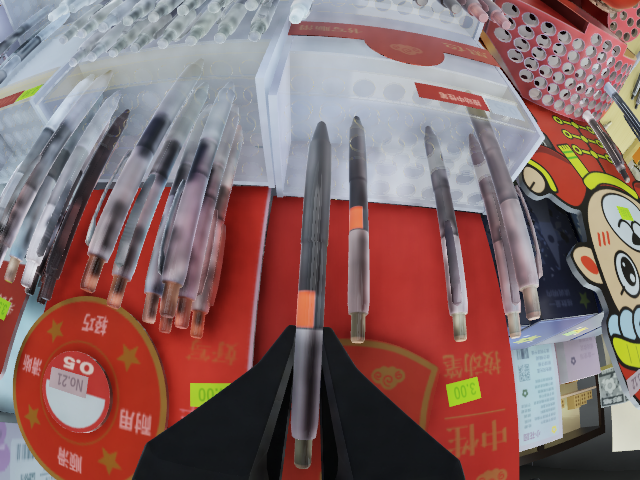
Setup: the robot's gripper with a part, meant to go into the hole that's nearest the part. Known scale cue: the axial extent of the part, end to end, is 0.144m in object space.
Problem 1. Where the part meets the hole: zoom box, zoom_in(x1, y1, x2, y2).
zoom_in(260, 50, 380, 170)
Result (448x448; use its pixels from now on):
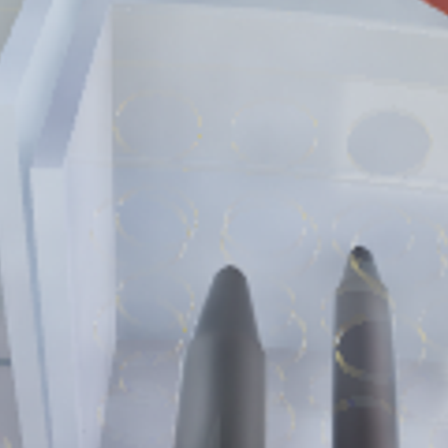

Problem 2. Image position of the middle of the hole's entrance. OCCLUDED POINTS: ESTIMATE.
(270, 244)

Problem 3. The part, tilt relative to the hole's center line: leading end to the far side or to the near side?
near side

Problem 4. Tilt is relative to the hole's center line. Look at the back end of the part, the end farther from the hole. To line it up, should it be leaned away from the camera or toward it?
Toward it

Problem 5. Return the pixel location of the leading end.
(230, 271)

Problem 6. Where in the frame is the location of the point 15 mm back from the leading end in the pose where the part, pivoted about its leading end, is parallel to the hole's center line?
(225, 349)

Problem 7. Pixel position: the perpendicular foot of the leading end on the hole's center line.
(268, 292)

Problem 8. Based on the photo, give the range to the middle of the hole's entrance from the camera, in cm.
15.5 cm

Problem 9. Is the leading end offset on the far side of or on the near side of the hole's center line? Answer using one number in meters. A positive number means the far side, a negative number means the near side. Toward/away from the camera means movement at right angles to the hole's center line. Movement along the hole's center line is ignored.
-0.0031

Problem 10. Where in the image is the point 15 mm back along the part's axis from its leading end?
(224, 370)

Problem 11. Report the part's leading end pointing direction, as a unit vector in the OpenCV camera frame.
[0.05, -0.96, 0.29]

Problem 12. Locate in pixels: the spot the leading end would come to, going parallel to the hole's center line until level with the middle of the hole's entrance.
(233, 224)

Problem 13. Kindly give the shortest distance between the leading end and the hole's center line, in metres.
0.0058 m
